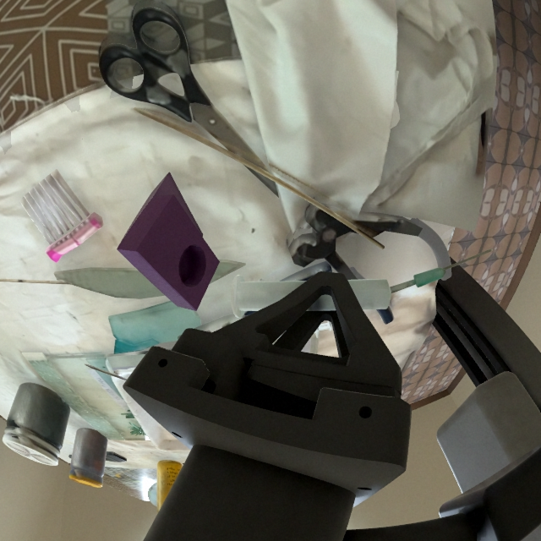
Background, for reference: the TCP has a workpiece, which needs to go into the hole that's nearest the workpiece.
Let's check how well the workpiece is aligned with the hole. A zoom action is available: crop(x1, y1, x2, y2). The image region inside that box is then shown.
crop(60, 140, 370, 450)
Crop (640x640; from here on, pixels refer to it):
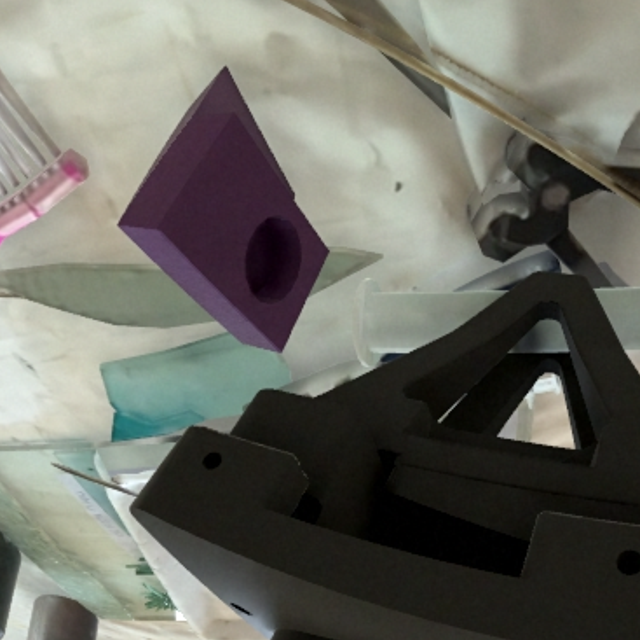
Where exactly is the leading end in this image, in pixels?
x=366, y=322
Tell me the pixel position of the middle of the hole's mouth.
x=274, y=260
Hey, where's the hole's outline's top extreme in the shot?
x=282, y=216
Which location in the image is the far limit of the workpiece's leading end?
x=380, y=324
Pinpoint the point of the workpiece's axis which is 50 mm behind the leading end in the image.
x=555, y=320
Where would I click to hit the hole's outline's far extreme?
x=300, y=265
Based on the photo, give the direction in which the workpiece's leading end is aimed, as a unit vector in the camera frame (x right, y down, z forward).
[-0.98, 0.03, 0.21]
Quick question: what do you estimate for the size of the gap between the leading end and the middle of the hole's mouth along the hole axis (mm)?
28.2 mm
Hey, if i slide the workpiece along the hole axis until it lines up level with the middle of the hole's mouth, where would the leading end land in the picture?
x=285, y=307
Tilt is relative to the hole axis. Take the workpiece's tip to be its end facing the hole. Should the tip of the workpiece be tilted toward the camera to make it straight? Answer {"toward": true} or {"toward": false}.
{"toward": false}
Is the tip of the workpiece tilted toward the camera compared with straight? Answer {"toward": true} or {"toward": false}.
{"toward": true}
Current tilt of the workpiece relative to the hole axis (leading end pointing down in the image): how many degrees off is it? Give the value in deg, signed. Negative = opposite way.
9
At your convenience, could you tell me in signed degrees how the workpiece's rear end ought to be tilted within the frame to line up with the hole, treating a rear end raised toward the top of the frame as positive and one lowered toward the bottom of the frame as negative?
-9°
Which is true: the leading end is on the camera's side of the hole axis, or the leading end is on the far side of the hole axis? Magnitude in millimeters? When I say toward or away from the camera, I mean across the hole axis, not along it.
far side, 8.5 mm
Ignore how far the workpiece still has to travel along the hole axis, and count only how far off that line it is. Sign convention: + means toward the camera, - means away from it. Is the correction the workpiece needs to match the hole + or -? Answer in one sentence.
The correction is +.
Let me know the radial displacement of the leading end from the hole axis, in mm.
15.4 mm
